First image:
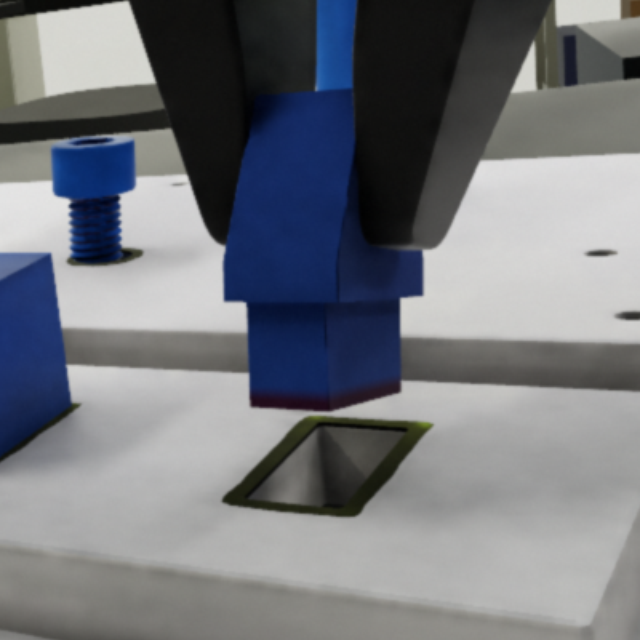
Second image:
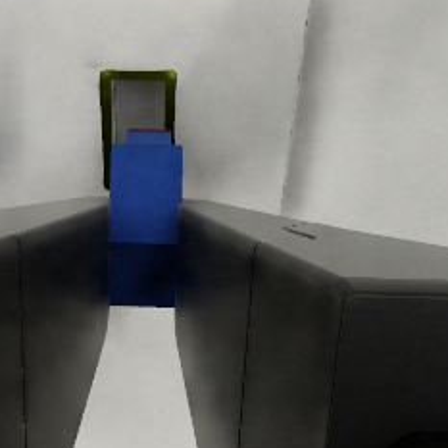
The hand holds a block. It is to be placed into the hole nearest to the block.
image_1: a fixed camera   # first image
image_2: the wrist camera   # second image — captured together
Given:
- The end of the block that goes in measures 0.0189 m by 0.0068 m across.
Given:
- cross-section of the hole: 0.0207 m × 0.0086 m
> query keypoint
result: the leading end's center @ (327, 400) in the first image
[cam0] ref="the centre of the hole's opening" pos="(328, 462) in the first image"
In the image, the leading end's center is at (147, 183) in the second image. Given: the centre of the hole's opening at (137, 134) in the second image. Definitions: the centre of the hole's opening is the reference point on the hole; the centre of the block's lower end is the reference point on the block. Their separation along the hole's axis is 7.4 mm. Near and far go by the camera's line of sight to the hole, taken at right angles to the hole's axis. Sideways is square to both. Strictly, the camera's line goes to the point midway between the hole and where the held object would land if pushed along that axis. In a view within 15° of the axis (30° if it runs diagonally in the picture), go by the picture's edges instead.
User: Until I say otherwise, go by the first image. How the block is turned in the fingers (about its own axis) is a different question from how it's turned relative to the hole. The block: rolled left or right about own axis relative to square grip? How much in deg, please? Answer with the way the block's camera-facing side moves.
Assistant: Left, 1°

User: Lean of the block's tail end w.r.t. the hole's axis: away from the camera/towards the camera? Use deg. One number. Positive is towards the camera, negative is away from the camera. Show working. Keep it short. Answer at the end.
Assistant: If it were straight, the block would be seen about 72° from end-on
It's seen about 84° from end-on
Its tail end leans 84 - 72 = 12° away from the camera, so its leading end points towards the camera
Final answer: -12

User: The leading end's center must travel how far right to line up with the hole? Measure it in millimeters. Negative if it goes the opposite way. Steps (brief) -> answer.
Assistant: Leading end at (327, 400), hole at (328, 462)
Gap along the axis ≈ 7.4 mm
Pushed straight in, it lands at (333, 480)
Its miss has a component of 3.5 px right
Scale that way ≈ 12.07 px/mm
Offset = 3.5 / 12.07 = 0.3 mm
Final answer: -0.3

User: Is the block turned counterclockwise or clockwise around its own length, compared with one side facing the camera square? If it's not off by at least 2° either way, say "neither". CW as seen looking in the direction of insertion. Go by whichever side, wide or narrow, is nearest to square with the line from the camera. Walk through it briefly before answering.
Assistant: Across its leading end, its midline runs from (288, 398) to (367, 402)
Square to the camera, that would run from (286, 399) to (369, 401)
So it's rolled about 19° clockwise
Final answer: Clockwise

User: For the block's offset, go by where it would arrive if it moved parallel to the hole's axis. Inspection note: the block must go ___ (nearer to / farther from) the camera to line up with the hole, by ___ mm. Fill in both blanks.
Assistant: Farther from, 4.5 mm
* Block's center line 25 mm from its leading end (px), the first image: (325, 111)
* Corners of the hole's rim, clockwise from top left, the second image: (110, 79), (166, 80), (163, 185), (112, 184)
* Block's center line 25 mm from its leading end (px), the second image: (142, 269)
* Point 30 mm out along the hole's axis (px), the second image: (130, 267)
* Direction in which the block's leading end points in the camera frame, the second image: [0.00, -0.43, 0.90]
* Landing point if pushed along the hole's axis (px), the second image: (148, 155)
